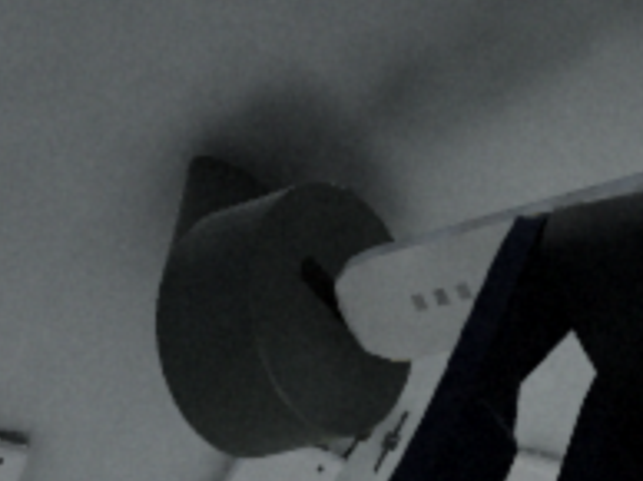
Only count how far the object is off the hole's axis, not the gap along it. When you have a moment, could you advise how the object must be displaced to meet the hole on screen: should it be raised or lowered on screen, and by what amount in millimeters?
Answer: Raised, 2.2 mm

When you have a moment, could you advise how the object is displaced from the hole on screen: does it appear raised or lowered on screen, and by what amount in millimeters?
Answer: Lowered, 2.2 mm

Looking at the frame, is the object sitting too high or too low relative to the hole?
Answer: Too low

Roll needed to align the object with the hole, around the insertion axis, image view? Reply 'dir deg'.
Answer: ccw 20

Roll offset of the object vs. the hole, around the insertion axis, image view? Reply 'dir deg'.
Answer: cw 20

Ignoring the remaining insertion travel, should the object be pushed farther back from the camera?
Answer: Yes.
